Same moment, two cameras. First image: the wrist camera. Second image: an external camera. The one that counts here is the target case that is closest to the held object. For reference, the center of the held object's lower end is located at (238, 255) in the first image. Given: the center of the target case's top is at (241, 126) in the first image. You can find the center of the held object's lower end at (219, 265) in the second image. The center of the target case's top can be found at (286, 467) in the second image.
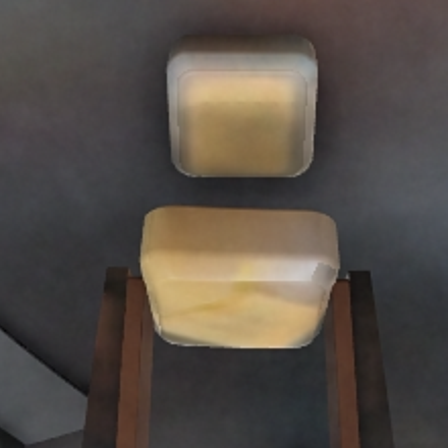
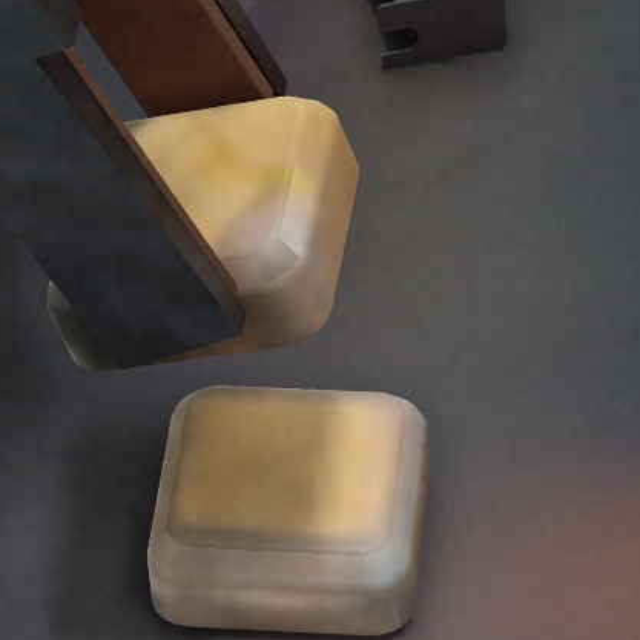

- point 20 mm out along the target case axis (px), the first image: (240, 181)
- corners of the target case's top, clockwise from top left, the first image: (172, 66), (311, 68), (305, 180), (178, 178)
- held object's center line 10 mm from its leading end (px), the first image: (238, 301)
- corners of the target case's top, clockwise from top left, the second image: (185, 379), (414, 389), (393, 559), (154, 548)
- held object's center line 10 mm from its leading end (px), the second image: (191, 207)
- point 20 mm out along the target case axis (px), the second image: (277, 356)
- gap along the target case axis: 35 mm
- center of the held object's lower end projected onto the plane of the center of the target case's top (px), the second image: (237, 463)
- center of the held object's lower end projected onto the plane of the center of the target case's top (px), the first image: (240, 150)

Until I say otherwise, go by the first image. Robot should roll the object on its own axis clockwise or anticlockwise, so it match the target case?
anticlockwise

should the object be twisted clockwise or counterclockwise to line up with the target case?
counterclockwise

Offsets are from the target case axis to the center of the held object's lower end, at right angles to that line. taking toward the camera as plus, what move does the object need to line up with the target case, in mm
+6 mm

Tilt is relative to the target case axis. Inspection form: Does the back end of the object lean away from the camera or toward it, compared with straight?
The back end leans 16° away from the camera.

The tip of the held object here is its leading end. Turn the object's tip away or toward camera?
away

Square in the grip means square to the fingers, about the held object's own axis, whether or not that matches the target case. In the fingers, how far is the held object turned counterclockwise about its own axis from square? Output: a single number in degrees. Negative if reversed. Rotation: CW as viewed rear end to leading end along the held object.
-2

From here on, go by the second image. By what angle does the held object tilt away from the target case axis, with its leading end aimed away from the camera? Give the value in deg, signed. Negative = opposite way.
-3

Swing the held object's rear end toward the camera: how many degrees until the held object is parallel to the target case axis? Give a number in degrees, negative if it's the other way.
3
